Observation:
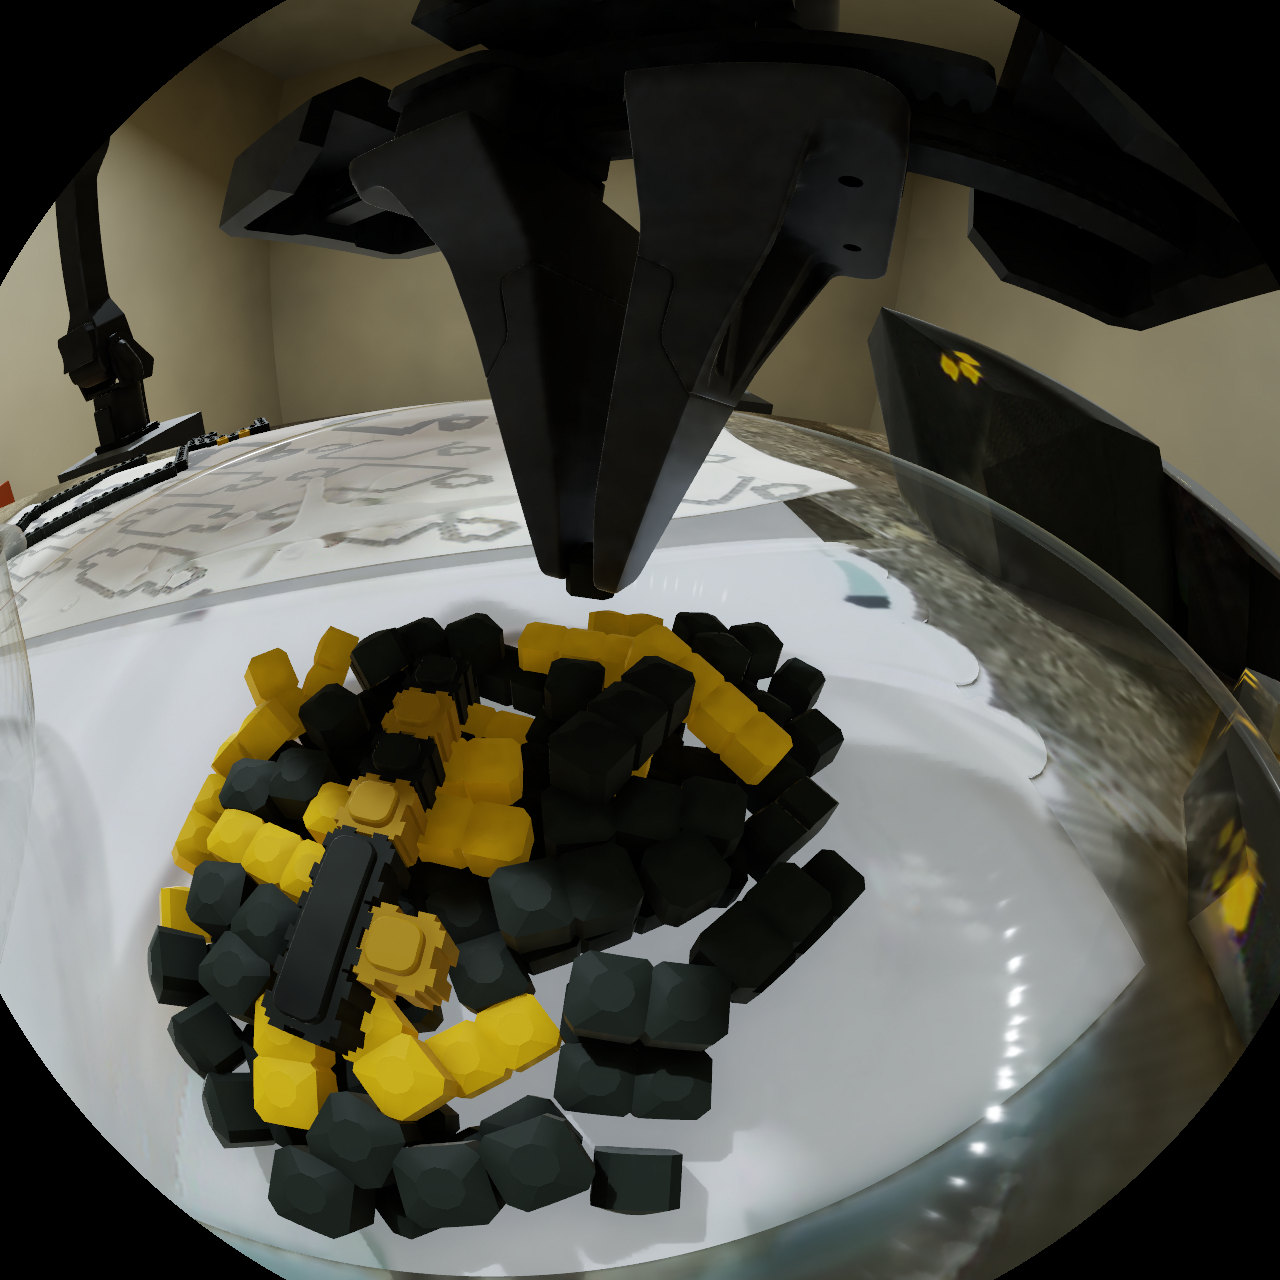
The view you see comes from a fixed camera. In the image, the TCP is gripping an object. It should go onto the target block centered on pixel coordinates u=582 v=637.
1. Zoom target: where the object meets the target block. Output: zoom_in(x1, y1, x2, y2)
zoom_in(480, 470, 700, 690)
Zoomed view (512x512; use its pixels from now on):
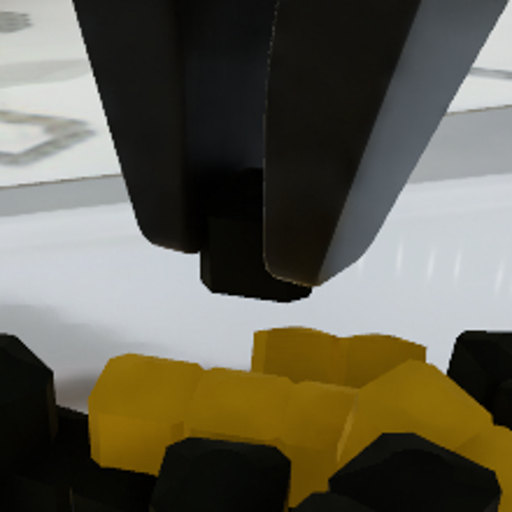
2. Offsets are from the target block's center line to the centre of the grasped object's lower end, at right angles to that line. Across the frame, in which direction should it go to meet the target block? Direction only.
left
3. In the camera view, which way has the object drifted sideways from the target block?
To the right
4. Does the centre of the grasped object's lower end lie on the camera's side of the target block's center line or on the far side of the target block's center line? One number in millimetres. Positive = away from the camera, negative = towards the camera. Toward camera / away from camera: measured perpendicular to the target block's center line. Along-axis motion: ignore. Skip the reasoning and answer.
11
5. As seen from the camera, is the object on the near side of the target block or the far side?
far
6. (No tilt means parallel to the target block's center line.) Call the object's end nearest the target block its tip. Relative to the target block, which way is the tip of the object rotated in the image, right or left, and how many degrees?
Right, 3 degrees
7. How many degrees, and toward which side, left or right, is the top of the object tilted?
3 degrees, left
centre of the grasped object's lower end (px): [264, 269]
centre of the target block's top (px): [239, 390]
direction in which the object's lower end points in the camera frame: [-0.04, 0.79, 0.61]
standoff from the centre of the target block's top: 4 mm
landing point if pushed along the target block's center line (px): [263, 307]
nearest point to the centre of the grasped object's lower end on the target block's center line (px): [240, 350]
